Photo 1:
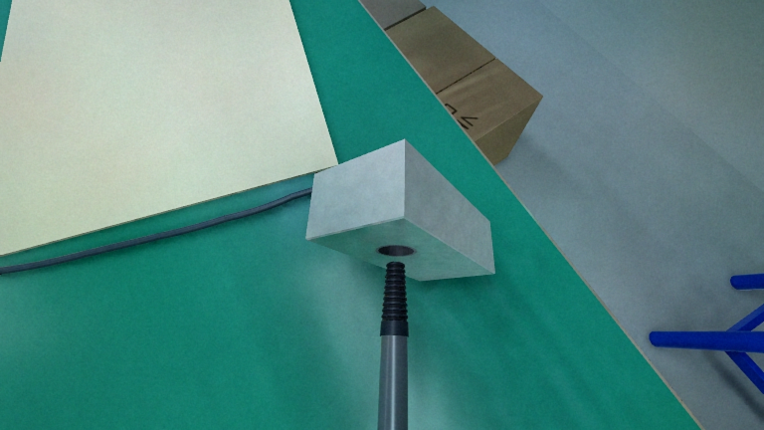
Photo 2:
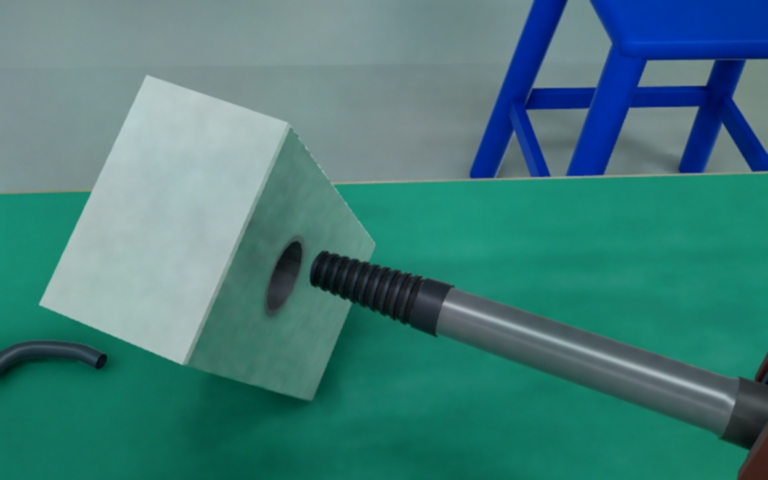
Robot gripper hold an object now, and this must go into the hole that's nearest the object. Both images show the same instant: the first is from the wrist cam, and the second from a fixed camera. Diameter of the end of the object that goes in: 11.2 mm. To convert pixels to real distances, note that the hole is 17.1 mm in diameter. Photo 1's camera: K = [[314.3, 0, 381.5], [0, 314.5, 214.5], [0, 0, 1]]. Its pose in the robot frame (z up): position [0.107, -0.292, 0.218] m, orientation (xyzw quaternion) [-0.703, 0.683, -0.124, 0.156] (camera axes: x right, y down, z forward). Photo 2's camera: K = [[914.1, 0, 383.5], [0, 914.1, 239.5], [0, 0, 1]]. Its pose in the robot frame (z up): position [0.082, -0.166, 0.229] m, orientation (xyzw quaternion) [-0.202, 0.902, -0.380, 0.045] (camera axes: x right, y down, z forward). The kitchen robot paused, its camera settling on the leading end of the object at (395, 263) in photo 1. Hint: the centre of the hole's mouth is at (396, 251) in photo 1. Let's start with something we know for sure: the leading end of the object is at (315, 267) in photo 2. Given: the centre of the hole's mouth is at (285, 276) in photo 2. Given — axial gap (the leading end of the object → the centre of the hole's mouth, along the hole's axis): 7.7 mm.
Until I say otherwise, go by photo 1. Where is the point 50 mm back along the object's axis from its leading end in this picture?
(393, 389)
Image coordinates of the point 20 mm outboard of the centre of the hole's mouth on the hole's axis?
(395, 293)
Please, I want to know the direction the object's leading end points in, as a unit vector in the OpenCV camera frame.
[0.04, -0.90, 0.43]
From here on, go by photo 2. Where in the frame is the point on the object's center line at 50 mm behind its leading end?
(529, 340)
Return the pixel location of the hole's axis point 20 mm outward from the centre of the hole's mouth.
(363, 306)
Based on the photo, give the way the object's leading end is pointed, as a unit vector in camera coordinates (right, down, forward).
[-0.92, -0.30, 0.26]
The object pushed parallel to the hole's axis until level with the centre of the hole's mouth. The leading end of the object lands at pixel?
(284, 255)
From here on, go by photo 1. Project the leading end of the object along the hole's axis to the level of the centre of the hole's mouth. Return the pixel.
(396, 246)
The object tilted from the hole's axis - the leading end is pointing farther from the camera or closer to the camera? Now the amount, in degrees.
farther, 2.5°
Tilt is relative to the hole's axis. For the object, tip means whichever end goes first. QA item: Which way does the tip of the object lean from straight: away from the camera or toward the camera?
The tip leans 2.5° away from the camera.
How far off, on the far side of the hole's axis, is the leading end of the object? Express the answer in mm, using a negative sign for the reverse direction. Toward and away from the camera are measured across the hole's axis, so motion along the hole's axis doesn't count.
-6.8
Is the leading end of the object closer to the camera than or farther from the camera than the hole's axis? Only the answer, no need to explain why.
closer
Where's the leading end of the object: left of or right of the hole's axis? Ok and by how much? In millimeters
left, 0.1 mm
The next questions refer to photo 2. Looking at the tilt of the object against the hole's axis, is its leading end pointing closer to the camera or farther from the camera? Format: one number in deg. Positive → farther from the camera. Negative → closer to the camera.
1.9
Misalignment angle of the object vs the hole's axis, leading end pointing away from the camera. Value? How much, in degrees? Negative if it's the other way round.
1.9
